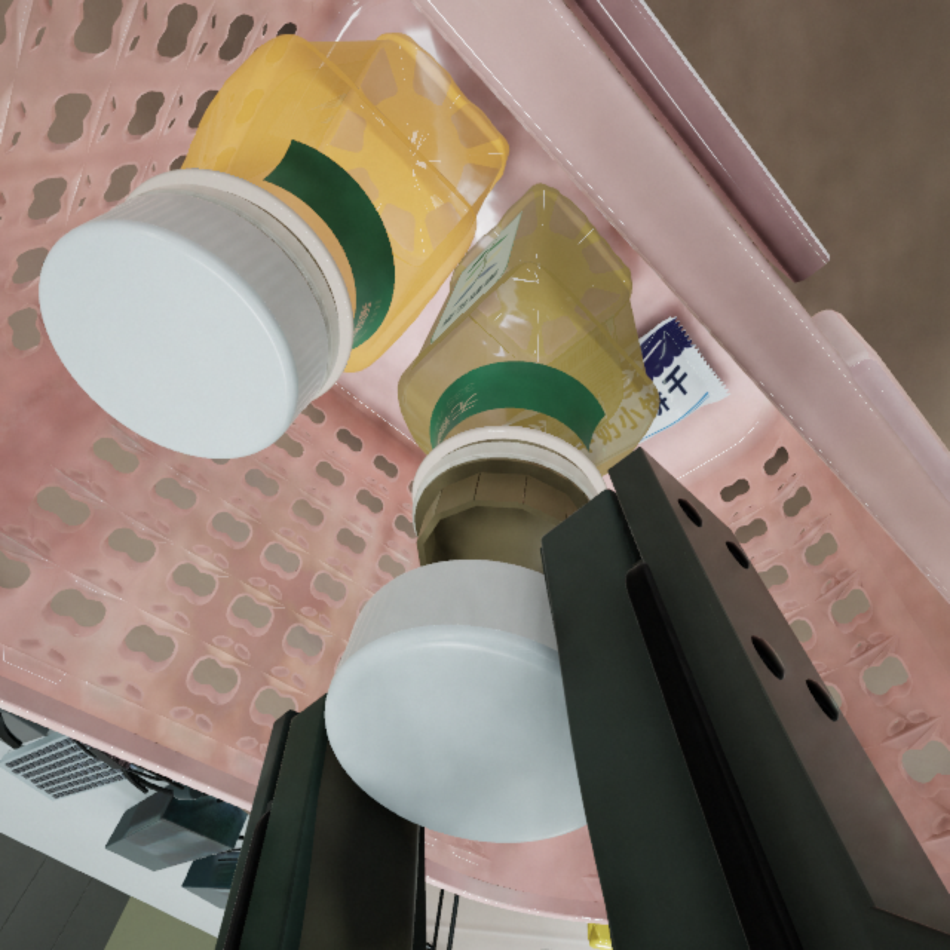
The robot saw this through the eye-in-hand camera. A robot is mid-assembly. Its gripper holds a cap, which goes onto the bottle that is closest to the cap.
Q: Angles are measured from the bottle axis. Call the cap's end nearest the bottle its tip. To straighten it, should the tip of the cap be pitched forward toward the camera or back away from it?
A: The tip should be pitched forward toward the camera.

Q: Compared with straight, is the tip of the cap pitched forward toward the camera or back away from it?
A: The tip is pitched back away from the camera.

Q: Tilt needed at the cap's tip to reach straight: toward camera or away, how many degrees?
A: Toward, 12°

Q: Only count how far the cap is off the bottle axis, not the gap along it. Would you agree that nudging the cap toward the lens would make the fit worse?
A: Yes

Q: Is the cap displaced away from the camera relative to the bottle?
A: No

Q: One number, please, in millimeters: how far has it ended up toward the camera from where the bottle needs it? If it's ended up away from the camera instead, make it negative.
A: +9.5 mm
